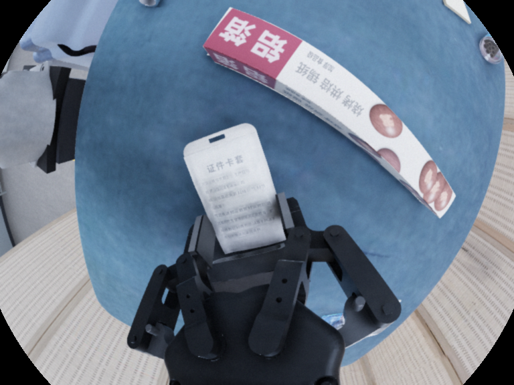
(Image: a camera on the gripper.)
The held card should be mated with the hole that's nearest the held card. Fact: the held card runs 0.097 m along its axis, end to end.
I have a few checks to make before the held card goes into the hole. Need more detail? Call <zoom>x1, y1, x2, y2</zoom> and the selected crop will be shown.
<zoom>170, 100, 350, 280</zoom>
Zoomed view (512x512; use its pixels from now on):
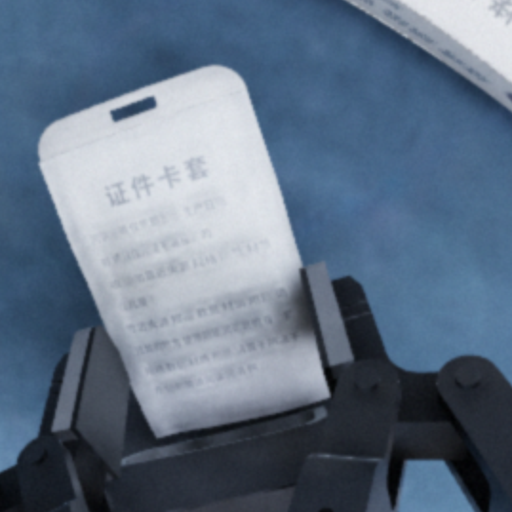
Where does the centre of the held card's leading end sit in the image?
[245, 419]
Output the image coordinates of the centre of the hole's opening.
[216, 440]
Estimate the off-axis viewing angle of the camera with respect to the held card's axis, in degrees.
58
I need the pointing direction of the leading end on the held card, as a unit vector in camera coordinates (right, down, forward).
[0.31, 0.91, 0.28]
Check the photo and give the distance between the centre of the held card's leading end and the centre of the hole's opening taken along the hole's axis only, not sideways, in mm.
2.9
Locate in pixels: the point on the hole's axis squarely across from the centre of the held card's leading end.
[213, 432]
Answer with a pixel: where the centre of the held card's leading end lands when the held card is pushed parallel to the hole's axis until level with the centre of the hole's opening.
[248, 426]
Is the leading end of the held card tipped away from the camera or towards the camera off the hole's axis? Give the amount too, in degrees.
1 degree towards
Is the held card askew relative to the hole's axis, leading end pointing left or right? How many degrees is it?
1 degree left
